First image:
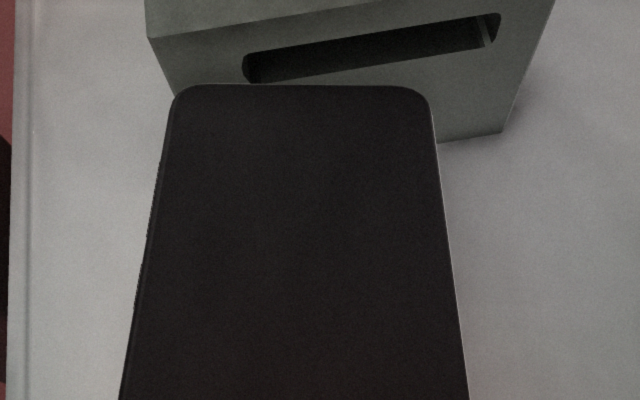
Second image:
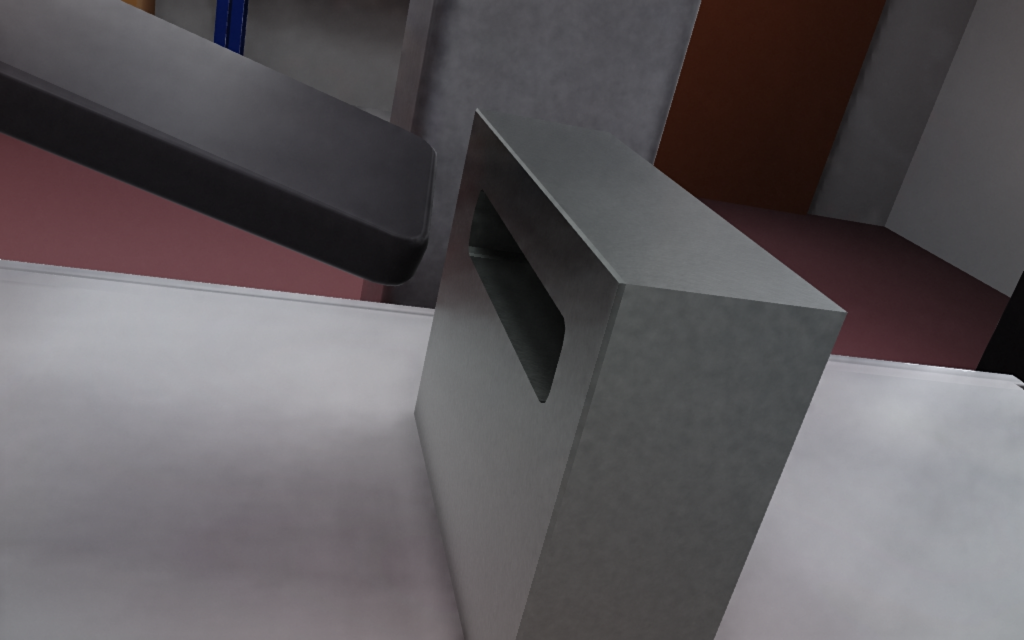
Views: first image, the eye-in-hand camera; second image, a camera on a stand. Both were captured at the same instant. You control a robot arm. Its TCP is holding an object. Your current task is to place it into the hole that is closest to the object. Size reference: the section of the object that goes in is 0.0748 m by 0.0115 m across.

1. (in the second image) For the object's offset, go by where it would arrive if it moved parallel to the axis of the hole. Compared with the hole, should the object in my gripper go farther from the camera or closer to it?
It should go closer to the camera.

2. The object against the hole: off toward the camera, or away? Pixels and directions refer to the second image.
away

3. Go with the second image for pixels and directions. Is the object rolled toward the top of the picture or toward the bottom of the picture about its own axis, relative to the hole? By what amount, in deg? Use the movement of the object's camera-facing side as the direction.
down, 5 degrees

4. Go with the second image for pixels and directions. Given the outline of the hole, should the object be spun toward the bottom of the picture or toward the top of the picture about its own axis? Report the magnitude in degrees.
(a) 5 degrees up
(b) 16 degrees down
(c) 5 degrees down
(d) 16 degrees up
a

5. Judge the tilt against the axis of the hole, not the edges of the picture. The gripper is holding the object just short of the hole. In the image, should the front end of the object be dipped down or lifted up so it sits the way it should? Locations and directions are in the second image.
up

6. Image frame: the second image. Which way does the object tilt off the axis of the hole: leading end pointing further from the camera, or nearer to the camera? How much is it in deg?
nearer, 3 degrees

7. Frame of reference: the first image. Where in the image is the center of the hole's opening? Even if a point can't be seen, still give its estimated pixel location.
[370, 50]

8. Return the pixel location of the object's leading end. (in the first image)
[300, 94]

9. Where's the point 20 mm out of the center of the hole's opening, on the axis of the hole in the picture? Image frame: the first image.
[383, 105]

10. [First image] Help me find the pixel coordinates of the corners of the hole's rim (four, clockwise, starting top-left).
[237, 55], [503, 11], [493, 45], [246, 86]

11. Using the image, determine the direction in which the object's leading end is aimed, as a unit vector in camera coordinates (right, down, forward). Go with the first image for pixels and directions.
[-0.01, -0.80, 0.59]

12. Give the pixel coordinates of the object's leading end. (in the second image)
[428, 210]

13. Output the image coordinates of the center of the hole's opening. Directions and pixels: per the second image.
[506, 278]

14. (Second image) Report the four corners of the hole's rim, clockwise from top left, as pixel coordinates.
[479, 184], [568, 324], [544, 412], [466, 249]

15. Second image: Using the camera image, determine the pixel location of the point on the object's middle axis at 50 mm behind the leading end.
[215, 119]

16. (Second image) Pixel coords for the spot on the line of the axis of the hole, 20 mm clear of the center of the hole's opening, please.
[414, 267]

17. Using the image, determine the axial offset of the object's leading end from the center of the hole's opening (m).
0.015 m

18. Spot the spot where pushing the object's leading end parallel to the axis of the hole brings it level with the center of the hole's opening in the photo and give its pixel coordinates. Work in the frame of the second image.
[489, 219]

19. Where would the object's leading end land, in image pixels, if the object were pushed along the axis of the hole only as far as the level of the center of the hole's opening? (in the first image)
[293, 53]
